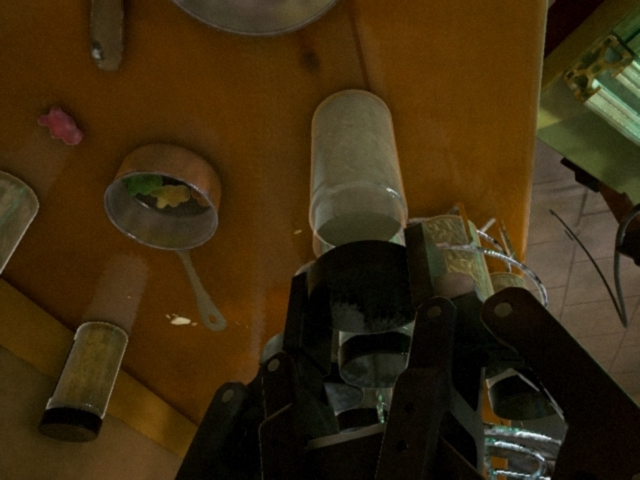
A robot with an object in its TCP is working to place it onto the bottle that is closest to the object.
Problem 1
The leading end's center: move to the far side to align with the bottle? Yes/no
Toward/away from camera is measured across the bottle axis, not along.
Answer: yes
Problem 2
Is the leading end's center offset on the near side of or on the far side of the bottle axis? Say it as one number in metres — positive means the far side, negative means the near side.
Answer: -0.0028
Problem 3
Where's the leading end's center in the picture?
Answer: (366, 277)
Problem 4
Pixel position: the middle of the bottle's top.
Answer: (358, 222)
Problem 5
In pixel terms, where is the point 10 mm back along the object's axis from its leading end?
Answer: (368, 299)
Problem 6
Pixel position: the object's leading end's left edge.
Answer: (308, 282)
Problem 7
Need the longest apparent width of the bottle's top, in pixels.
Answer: 86
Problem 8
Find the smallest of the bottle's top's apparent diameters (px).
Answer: 59
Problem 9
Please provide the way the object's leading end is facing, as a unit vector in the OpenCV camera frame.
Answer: [-0.01, -0.75, 0.66]
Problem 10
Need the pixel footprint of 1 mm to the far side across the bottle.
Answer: 1.6
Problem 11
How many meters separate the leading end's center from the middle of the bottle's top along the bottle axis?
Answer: 0.0323 m
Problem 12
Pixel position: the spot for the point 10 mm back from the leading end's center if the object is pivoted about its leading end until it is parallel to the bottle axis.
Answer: (368, 299)
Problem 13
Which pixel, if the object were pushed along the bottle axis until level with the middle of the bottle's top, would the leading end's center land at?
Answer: (361, 218)
